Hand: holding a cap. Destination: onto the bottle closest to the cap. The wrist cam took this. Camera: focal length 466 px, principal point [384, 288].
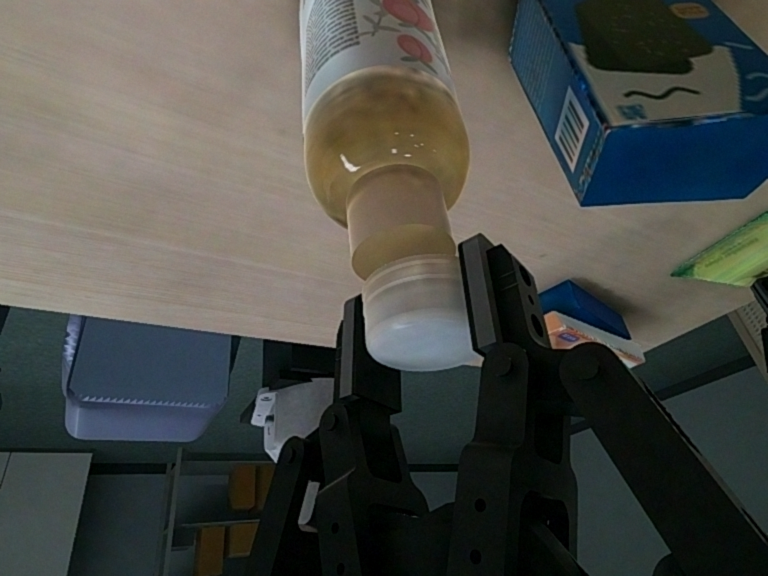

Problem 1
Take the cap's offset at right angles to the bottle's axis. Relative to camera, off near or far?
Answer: Far

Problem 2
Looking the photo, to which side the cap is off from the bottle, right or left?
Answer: Right

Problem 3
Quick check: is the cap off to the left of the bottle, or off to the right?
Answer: It's off to the right.

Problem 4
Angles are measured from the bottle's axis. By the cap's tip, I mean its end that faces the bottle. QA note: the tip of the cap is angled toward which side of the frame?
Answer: Right

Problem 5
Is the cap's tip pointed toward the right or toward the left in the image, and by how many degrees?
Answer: Toward the right, 4°
